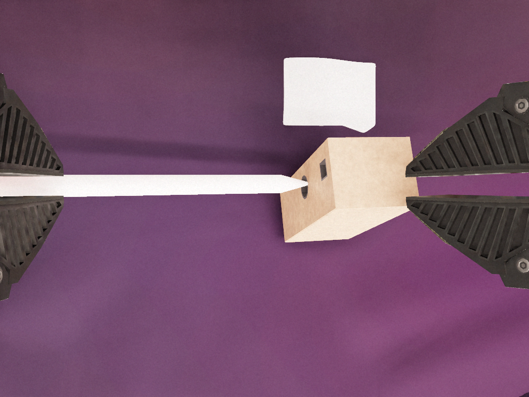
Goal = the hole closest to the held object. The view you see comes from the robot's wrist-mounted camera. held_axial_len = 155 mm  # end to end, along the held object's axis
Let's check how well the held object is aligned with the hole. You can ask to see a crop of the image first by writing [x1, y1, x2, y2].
[240, 130, 340, 230]
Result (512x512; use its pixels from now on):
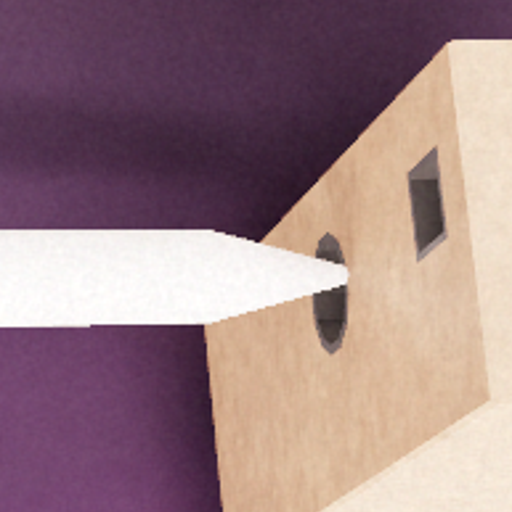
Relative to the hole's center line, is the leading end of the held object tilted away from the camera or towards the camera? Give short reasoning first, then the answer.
If it were straight, the held object would be seen about 72° from end-on
It's seen about 58° from end-on
Its rear end leans 72 - 58 = 14° towards the camera, so its leading end points away from the camera
So: away
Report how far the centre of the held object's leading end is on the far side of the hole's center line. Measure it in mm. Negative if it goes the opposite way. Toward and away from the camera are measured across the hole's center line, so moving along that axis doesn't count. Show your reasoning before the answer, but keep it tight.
Leading end at [347, 275], hole at [329, 293]
Gap along the axis ≈ 0.3 mm
Pushed straight in, it lands at [349, 275]
Its miss has a component of 20.5 px towards the camera
Scale that way ≈ 3.17 px/mm
Offset = 20.5 / 3.17 = 6.5 mm
So: -6.5
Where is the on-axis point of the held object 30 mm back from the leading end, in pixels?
[63, 277]
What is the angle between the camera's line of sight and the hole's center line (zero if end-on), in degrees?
73 degrees
